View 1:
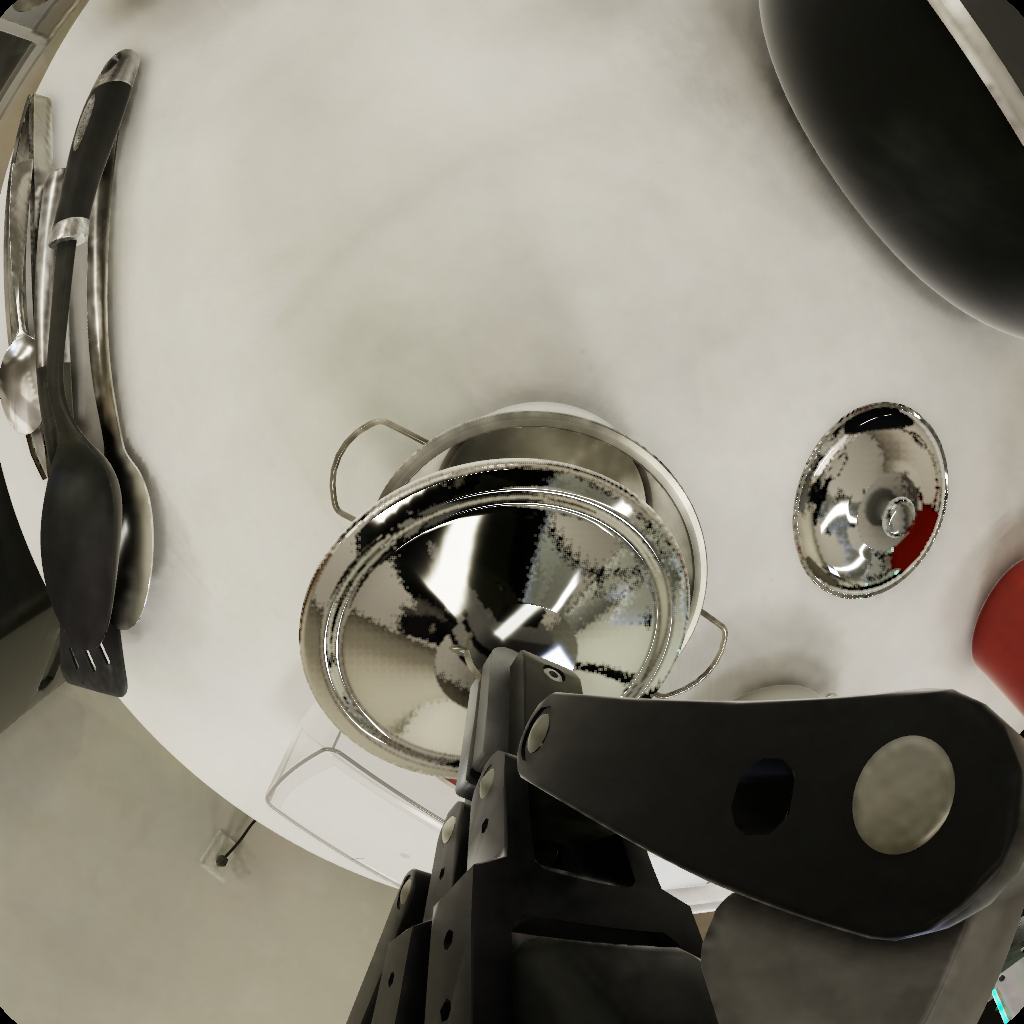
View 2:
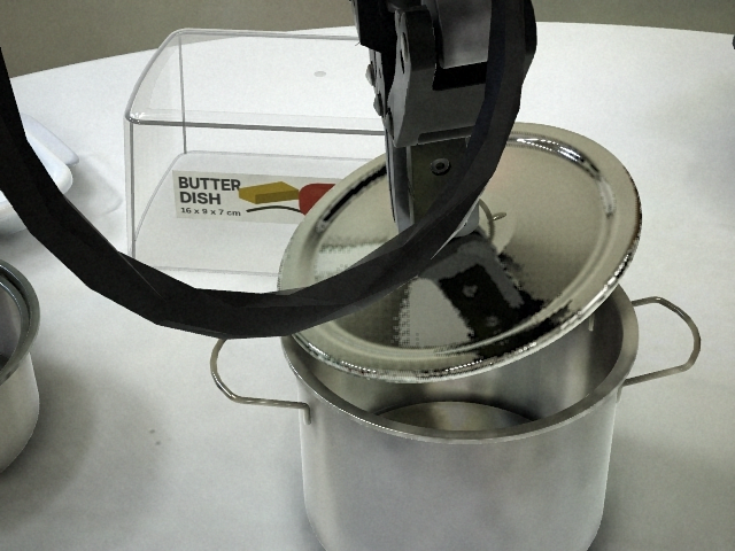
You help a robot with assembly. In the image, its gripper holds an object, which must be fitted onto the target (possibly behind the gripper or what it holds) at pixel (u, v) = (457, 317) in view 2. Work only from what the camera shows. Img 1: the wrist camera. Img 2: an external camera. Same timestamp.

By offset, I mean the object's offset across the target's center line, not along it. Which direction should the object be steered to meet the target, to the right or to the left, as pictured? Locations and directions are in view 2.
It should be steered to the right.

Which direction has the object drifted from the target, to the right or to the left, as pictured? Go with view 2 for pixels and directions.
It has drifted to the left.

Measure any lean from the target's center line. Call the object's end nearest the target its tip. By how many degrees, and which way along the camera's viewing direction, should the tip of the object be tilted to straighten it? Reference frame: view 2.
7° toward the camera

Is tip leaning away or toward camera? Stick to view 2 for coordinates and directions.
away

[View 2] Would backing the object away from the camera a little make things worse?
Yes

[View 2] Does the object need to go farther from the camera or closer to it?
Closer to the camera, by 10.7 mm.

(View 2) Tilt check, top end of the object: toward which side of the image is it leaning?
Left
